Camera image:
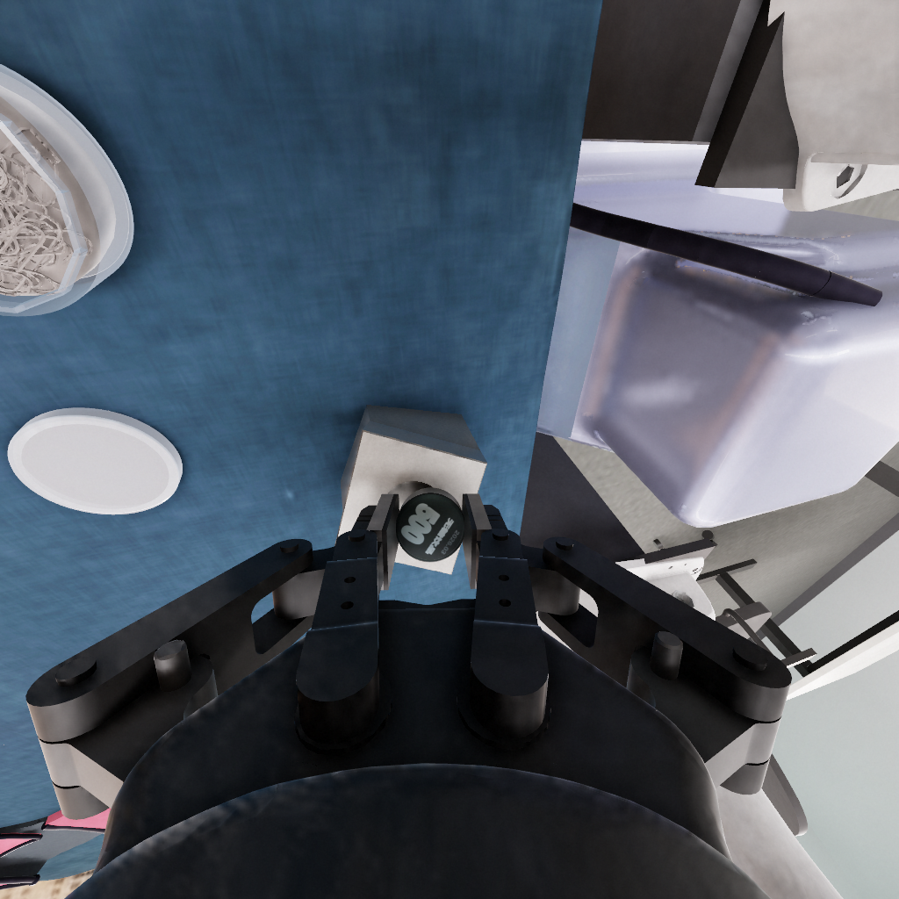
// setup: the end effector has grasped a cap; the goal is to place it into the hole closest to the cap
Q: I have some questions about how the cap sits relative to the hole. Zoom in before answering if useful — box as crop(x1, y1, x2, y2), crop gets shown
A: crop(320, 440, 490, 610)
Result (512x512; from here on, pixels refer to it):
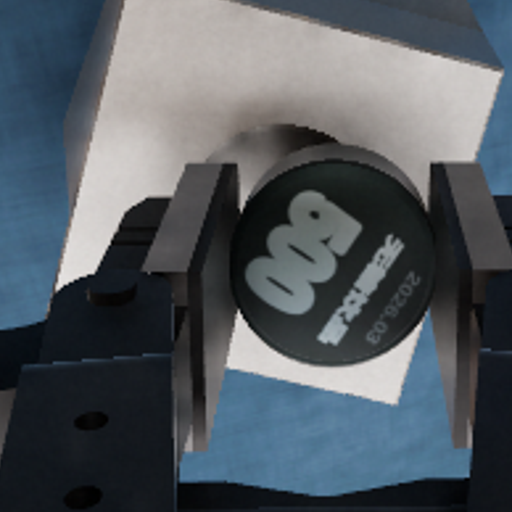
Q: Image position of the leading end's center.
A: (334, 238)
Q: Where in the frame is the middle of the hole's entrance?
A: (282, 214)
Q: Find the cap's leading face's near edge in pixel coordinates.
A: (337, 143)
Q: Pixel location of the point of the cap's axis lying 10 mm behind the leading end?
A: (334, 255)
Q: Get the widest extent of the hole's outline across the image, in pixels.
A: 190
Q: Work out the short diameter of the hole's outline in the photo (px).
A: 175
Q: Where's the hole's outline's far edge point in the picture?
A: (281, 300)
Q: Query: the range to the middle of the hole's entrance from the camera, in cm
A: 17.5 cm
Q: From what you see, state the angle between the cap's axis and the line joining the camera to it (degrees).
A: 13
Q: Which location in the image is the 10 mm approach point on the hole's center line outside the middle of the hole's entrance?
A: (280, 242)
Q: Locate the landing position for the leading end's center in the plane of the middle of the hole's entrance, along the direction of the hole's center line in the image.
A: (333, 212)
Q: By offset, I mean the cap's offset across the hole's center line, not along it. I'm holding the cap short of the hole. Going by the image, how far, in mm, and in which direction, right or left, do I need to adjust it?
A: 7.8 mm, left
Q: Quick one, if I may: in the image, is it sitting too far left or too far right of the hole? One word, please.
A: right
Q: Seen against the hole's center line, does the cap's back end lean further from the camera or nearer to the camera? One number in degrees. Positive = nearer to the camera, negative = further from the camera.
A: 11
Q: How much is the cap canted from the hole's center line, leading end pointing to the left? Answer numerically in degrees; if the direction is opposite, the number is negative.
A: -2
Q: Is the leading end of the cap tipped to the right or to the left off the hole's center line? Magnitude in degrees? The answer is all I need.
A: 2° right
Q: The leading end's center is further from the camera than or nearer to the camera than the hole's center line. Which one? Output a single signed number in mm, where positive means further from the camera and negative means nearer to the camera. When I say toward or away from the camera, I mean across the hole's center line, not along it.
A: -0.3
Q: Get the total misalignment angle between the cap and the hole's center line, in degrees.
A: 11
